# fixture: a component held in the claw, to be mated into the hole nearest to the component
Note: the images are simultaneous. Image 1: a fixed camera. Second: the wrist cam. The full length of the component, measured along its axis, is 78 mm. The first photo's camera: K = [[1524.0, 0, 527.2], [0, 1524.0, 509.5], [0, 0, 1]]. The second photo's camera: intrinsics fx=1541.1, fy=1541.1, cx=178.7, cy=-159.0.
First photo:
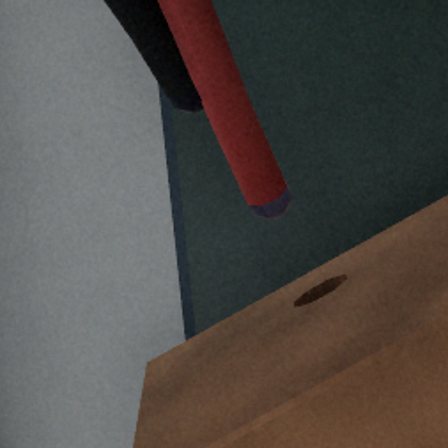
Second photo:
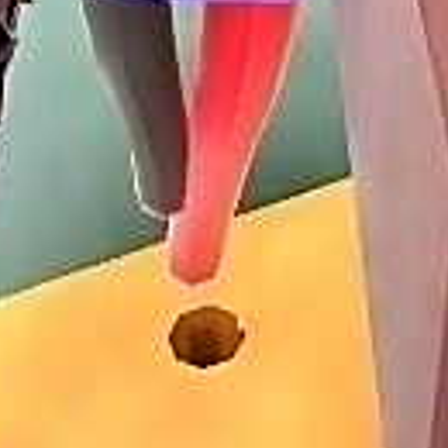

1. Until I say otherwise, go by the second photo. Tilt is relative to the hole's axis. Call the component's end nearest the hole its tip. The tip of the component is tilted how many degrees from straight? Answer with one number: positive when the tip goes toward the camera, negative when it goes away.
-18°

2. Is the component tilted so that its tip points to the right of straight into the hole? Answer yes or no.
no
